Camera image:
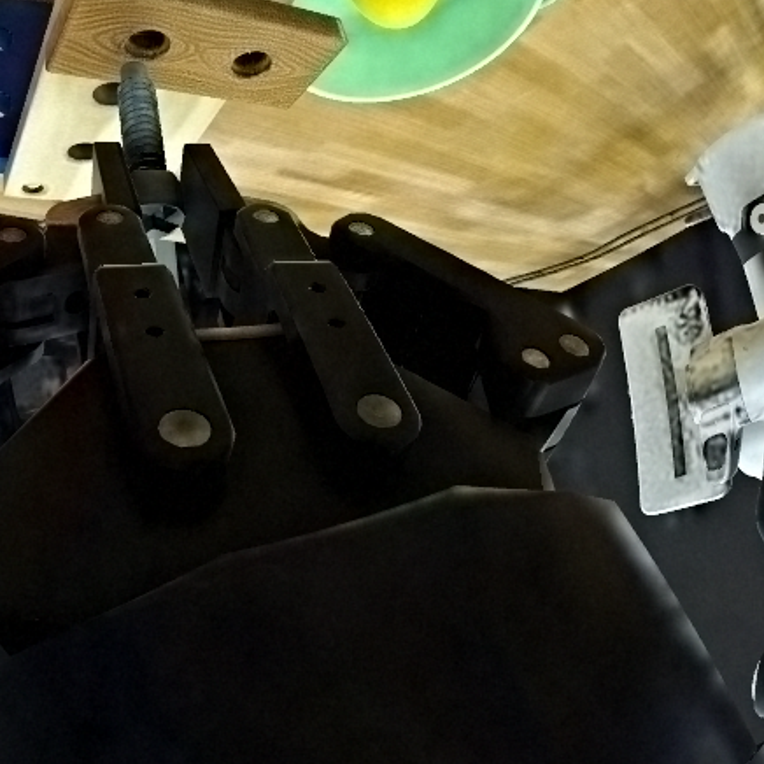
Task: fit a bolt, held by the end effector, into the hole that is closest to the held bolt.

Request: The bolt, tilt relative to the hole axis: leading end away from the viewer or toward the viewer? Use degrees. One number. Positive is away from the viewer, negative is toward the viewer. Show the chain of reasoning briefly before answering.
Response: Leading end at (133, 70)
50 mm back along its center line: (150, 214)
If it were straight, that would be at (149, 225)
The difference has a component of 8.9 px toward the viewer
At about 1.63 px/mm, that's 8.9 / 1.63 = 5.5 mm
Its back end leans asin(5.5 / 50) = 6° that way, so its leading end points away from the viewer
Answer: 6
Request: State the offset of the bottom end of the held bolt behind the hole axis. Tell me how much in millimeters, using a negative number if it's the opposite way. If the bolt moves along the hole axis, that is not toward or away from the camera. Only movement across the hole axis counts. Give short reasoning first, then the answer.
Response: Leading end at (133, 70), hole at (147, 45)
Gap along the axis ≈ 6.9 mm
Pushed straight in, it lands at (131, 52)
Its miss has a component of 4.3 px away from the viewer
Scale that way ≈ 2.09 px/mm
Offset = 4.3 / 2.09 = 2.1 mm
Answer: 2.1
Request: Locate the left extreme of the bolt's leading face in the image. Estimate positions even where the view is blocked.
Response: (119, 71)
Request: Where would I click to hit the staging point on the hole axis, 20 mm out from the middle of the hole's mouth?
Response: (154, 100)
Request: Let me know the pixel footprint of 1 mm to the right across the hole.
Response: 3.3
